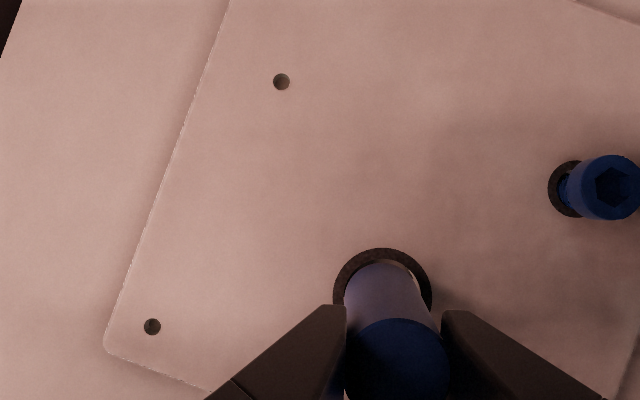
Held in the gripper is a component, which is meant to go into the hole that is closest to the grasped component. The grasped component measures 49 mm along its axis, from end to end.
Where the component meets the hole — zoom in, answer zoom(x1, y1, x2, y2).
zoom(350, 210, 530, 390)
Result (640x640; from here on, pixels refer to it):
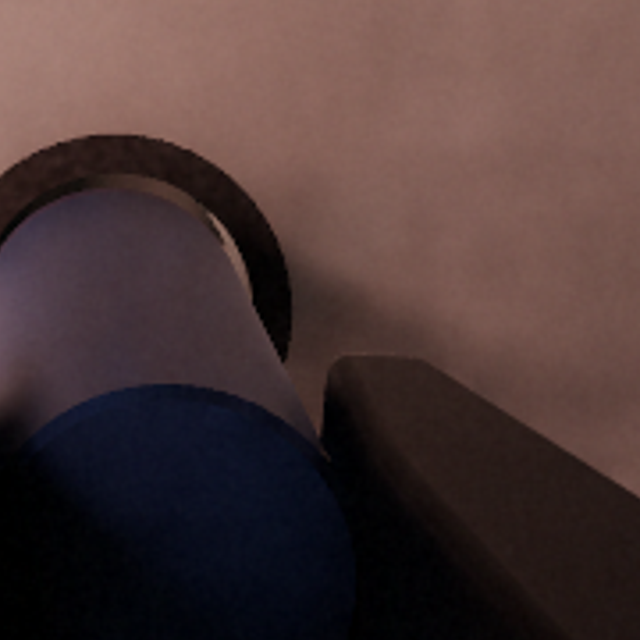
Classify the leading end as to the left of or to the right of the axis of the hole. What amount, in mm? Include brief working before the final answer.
Leading end at [111, 316], hole at [114, 311]
Gap along the axis ≈ 3.2 mm
Pushed straight in, it lands at [107, 309]
Its miss has a component of 7.5 px left
Scale that way ≈ 16.1 px/mm
Offset = 7.5 / 16.1 = 0.5 mm
Final answer: 0.5 mm left
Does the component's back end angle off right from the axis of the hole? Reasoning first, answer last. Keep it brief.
Leading end at [111, 316]
30 mm back along its center line: [142, 450]
If it were straight, that would be at [161, 397]
The difference has a component of 18.6 px left
At about 20.77 px/mm, that's 18.6 / 20.77 = 0.9 mm
Its back end leans asin(0.9 / 30) = 2° that way, so its leading end points right
Final answer: No
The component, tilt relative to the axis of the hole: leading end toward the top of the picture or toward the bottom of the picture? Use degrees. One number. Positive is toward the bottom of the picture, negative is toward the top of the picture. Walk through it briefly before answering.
Leading end at [111, 316]
30 mm back along its center line: [142, 450]
If it were straight, that would be at [161, 397]
The difference has a component of 54.0 px toward the bottom of the picture
At about 20.81 px/mm, that's 54.0 / 20.81 = 2.6 mm
Its back end leans asin(2.6 / 30) = 5° that way, so its leading end points toward the top of the picture
Final answer: -5
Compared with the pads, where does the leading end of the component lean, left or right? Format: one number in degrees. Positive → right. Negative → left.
0
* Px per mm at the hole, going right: 16.1
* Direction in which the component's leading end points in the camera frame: [0.04, -0.07, 1.00]
